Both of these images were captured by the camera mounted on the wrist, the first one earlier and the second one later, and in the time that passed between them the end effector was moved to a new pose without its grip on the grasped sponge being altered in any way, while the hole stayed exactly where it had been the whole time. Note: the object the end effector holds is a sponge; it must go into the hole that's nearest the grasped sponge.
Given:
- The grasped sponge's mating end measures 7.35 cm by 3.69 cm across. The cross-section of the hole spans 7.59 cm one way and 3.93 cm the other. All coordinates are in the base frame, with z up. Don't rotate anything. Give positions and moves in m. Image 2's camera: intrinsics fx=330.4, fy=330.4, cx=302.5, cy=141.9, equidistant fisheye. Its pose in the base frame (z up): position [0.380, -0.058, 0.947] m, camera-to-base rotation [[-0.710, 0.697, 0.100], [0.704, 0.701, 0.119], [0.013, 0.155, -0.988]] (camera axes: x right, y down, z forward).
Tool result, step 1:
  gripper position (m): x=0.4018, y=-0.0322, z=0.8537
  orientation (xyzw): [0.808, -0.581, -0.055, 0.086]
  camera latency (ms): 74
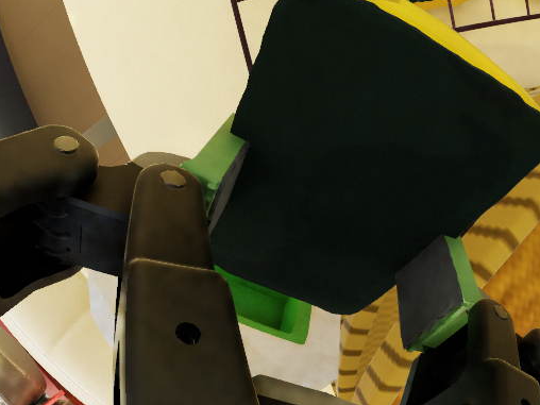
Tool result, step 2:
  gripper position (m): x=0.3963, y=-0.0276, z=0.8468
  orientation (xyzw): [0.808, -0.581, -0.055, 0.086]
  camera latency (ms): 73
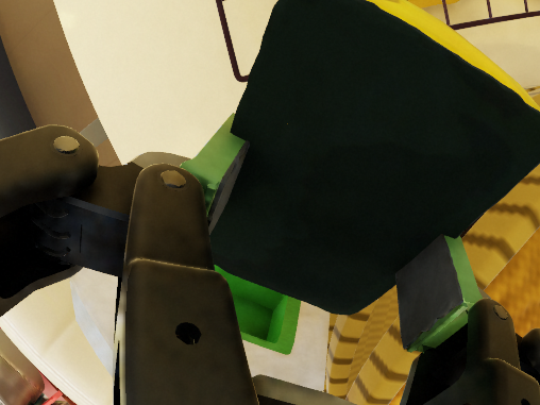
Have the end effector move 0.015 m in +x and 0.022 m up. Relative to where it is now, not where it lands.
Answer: x=0.0150, y=0.0000, z=0.0220
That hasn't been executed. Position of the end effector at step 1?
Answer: x=0.4018, y=-0.0322, z=0.8537
